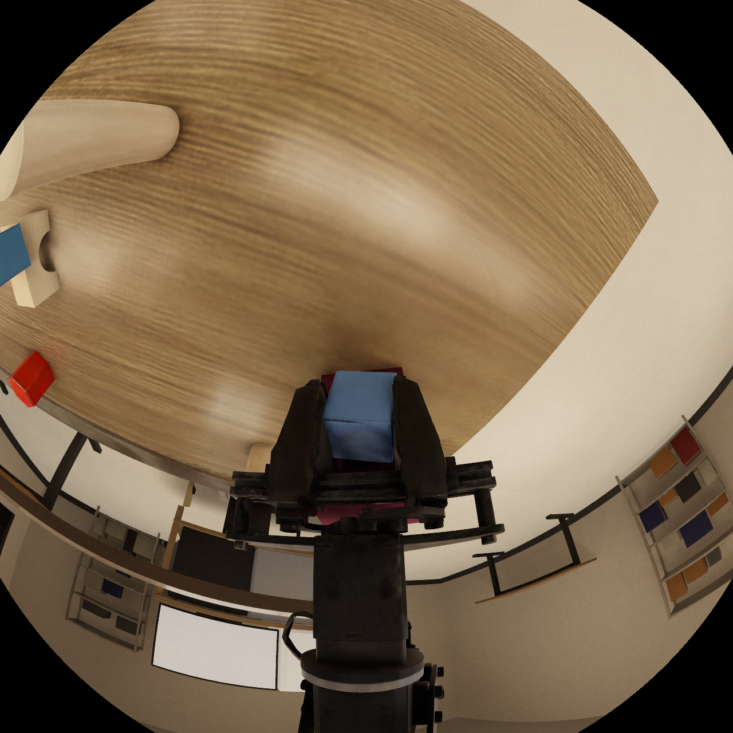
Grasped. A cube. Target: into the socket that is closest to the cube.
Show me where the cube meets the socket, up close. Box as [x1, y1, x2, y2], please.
[320, 350, 450, 480]
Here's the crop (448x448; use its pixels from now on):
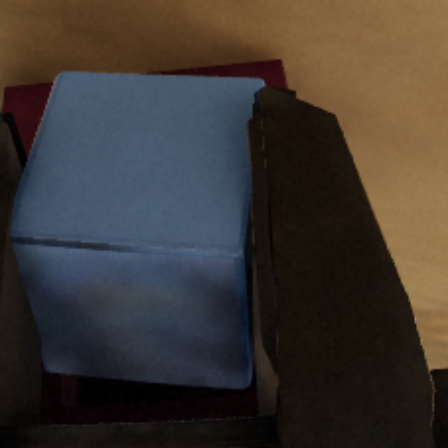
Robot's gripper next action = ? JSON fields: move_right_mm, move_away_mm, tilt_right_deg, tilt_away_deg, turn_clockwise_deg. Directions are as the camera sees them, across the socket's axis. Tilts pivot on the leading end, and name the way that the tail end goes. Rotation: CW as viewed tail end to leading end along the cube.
{"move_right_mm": -0.5, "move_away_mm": -0.1, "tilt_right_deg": 1, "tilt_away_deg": 1, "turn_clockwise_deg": -12}
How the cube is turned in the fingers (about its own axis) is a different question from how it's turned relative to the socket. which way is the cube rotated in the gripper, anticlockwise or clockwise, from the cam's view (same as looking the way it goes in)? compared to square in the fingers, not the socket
clockwise
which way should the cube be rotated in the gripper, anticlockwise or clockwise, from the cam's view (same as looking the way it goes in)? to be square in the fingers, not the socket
anticlockwise
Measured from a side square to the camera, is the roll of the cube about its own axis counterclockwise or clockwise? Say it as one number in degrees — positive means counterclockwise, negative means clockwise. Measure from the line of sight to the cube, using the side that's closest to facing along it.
-17
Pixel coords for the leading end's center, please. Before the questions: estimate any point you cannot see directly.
(162, 298)
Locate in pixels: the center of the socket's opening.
(161, 313)
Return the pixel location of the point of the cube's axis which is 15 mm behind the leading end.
(150, 230)
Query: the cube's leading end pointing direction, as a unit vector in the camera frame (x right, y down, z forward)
[0.10, 0.76, 0.64]
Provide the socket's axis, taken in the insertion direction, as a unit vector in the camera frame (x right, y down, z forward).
[0.09, 0.77, 0.63]
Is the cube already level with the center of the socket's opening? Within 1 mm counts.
No
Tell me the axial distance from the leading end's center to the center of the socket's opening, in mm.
3.5
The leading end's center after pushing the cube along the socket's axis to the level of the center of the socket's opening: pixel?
(164, 312)
